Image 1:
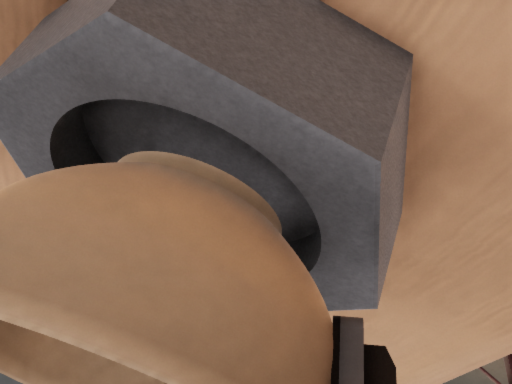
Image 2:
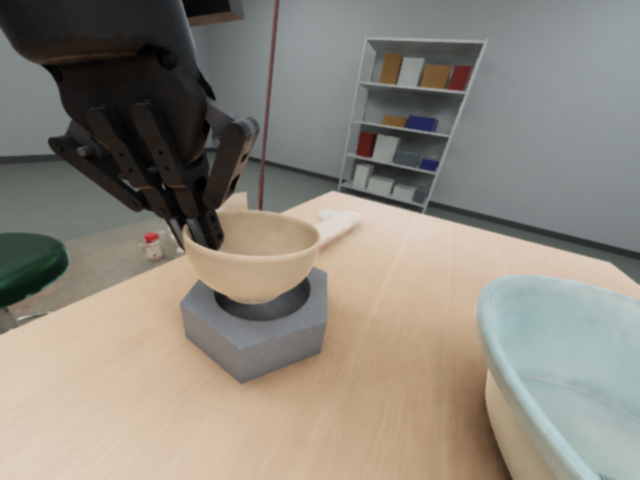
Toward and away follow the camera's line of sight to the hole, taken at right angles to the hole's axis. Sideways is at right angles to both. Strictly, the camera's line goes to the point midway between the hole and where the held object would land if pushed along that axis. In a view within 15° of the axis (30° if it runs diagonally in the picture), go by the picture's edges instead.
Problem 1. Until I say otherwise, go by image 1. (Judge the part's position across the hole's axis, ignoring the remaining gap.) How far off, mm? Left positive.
-3 mm
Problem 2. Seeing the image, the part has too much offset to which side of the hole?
The right
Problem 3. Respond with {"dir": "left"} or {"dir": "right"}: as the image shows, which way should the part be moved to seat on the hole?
{"dir": "left"}
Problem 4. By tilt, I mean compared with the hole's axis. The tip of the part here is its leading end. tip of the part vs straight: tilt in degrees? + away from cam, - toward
-5°
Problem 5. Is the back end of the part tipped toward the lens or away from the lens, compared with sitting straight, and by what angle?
Away from the lens, 5°
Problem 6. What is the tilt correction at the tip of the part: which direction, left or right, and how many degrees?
Right, 3°
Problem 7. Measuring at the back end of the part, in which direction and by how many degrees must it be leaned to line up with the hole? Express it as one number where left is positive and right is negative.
+3°
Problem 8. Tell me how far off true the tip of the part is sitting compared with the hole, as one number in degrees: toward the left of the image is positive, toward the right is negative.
3°
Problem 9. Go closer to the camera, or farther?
Farther.
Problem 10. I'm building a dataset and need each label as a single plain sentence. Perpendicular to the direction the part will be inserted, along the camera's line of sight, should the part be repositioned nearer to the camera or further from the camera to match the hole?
It should be repositioned further from the camera.
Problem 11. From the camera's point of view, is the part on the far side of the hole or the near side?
The near side
